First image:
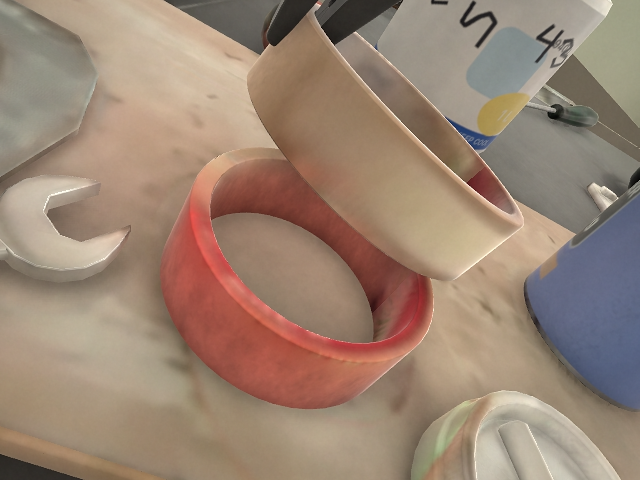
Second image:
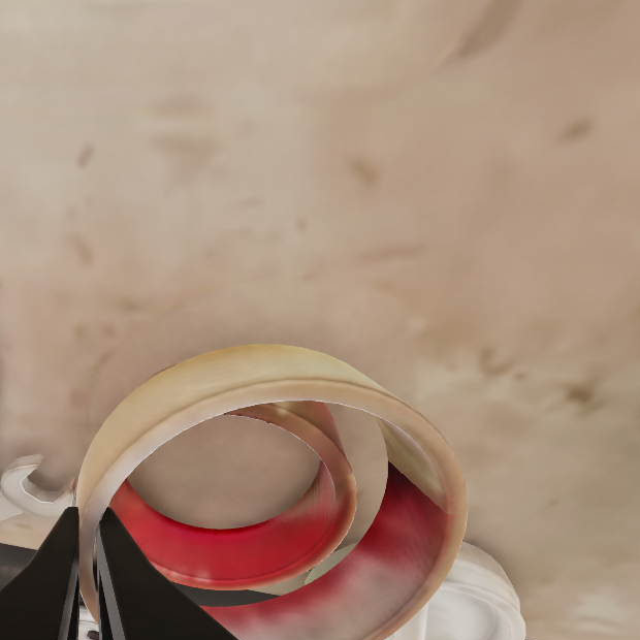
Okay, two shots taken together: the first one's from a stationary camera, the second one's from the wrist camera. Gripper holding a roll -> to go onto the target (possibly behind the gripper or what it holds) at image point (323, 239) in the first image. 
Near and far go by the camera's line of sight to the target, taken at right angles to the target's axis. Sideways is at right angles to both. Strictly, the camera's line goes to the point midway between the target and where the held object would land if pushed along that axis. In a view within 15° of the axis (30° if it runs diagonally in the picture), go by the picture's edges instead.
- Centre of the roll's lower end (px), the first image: (361,168)
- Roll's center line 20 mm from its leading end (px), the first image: (410,118)
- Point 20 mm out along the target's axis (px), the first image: (360,190)
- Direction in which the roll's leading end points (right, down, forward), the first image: [-0.65, 0.63, 0.41]
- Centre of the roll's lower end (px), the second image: (236,501)
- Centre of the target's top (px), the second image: (215,508)
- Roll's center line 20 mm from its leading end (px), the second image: (260,551)
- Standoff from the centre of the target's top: 16.2 mm
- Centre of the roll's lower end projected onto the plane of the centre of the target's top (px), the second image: (235,464)
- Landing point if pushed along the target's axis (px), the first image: (334,205)
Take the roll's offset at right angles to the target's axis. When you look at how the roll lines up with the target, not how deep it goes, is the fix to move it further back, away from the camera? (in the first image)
No
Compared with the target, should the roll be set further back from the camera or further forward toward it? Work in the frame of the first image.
Further forward
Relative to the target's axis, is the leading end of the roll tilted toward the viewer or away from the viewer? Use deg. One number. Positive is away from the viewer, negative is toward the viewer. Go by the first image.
-12
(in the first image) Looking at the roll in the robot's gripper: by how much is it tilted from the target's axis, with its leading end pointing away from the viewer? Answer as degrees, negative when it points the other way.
-12
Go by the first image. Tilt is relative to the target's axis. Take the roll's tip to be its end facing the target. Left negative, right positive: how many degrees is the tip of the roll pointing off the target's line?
-8°
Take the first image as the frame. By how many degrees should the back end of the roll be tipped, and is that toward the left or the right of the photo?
8°, toward the left.
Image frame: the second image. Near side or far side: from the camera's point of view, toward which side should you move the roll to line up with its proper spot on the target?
Far side
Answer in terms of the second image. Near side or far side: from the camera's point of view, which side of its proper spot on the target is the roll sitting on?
Near side
